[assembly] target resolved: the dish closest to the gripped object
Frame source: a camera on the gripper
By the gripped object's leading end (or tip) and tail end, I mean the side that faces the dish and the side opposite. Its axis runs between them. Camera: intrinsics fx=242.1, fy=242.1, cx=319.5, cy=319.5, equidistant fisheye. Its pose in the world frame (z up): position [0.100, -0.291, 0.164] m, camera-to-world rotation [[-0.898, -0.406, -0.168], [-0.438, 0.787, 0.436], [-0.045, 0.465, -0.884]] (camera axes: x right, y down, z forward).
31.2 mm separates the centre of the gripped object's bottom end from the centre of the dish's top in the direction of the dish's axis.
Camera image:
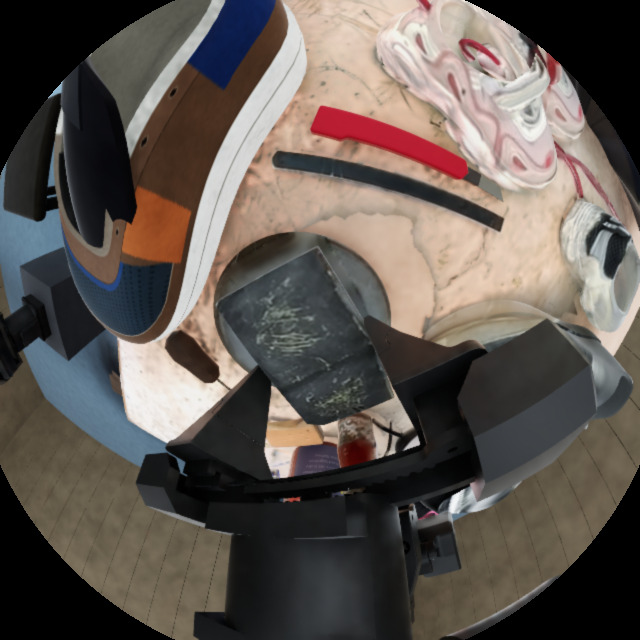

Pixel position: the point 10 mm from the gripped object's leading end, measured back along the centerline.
[312, 355]

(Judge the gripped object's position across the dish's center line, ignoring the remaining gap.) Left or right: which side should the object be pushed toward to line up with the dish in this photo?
left

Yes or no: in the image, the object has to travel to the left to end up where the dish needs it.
Yes

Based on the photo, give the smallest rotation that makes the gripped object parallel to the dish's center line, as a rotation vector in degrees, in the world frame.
[-2, -3, 0]

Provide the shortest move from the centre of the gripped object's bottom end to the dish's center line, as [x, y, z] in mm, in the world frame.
[10.4, 10.4, 0.0]

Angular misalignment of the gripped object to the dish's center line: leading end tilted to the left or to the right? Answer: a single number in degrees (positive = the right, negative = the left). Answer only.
2

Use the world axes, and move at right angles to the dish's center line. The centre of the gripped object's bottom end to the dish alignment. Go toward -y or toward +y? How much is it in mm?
+y, 10.4 mm

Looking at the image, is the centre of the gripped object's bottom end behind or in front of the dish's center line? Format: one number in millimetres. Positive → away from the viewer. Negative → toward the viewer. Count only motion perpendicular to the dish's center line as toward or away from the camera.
-7.3

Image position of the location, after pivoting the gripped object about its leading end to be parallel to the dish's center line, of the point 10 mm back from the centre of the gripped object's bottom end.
[313, 356]

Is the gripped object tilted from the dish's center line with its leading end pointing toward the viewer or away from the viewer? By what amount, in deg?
Away, 3°

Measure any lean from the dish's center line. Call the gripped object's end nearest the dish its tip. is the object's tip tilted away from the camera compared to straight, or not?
yes

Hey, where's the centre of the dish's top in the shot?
[298, 327]

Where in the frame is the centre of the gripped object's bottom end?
[314, 346]

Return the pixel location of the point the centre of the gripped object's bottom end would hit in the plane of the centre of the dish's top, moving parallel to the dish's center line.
[317, 322]
